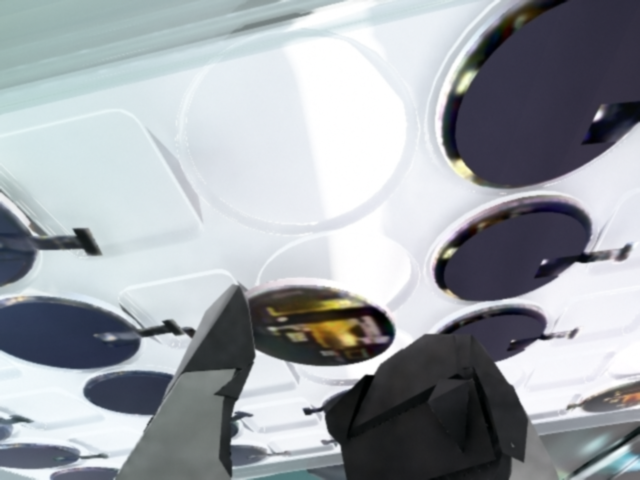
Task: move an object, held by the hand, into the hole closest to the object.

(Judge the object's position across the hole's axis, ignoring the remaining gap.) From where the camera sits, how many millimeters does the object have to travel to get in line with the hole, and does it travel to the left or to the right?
8 mm, to the right
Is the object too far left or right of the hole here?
left
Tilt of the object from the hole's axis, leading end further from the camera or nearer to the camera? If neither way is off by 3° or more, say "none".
none
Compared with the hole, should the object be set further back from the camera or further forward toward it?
Further back
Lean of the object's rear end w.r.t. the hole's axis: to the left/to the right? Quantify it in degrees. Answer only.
Left, 10°
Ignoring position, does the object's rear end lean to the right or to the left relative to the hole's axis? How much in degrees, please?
Left, 10°
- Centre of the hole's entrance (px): x=337, y=289
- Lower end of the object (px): x=313, y=323
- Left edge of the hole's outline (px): x=257, y=299
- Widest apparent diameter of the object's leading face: 163 px
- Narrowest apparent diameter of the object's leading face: 80 px
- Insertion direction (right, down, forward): [-0.09, -0.73, 0.67]
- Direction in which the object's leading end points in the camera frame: [0.08, -0.76, 0.65]
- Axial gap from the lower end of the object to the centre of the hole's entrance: 11 mm
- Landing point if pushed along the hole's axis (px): x=310, y=290
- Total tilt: 10°
